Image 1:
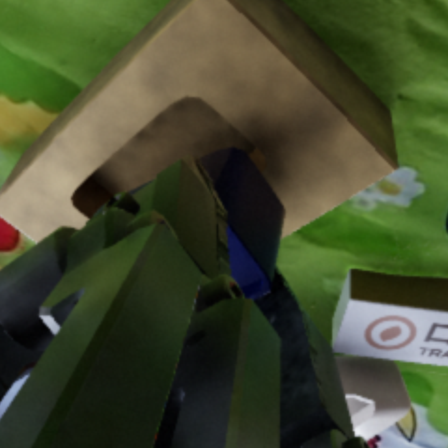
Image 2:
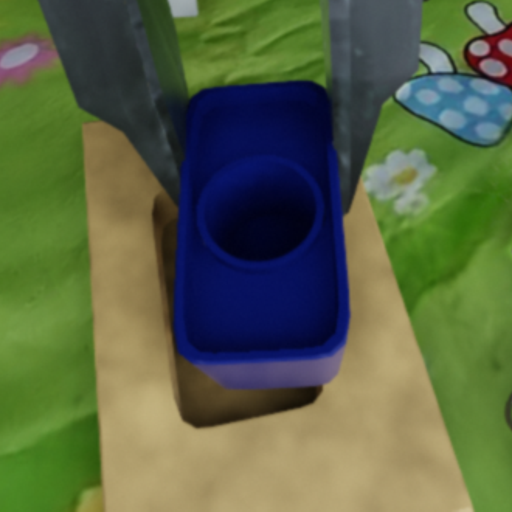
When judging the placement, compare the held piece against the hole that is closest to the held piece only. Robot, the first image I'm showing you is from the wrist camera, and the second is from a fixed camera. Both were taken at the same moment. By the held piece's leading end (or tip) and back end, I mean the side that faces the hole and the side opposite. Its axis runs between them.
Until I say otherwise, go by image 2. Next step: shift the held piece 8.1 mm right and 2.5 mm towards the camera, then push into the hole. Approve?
Not yet. That move goes the wrong way. Tilt the held piece's back end 7° right and 3° away from the camera, pivoting on its leading end. Roll it 10° counterclockwise, as seen from its back end. Move the held piece 8.1 mm left and 2.5 mm towards the camera. Then push it straight in.

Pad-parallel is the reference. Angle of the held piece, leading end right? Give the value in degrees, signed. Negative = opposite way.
0

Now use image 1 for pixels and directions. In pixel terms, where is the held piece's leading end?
(187, 210)

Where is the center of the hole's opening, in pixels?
(161, 183)

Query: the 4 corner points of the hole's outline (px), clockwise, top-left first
(63, 199), (189, 87), (276, 165), (140, 257)

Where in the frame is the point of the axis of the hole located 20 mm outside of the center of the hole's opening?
(142, 241)

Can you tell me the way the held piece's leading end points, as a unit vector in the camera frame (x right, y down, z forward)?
[0.29, -0.62, 0.73]

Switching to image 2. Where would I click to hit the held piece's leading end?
(273, 265)

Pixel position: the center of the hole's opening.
(231, 285)

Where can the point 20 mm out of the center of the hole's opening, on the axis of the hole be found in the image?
(226, 236)

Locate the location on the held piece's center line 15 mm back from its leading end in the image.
(265, 231)

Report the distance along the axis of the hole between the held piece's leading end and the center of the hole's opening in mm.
3.4 mm

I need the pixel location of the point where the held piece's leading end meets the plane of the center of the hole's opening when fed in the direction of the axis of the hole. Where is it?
(273, 272)

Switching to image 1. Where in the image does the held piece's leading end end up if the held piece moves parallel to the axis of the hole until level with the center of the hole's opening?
(190, 201)
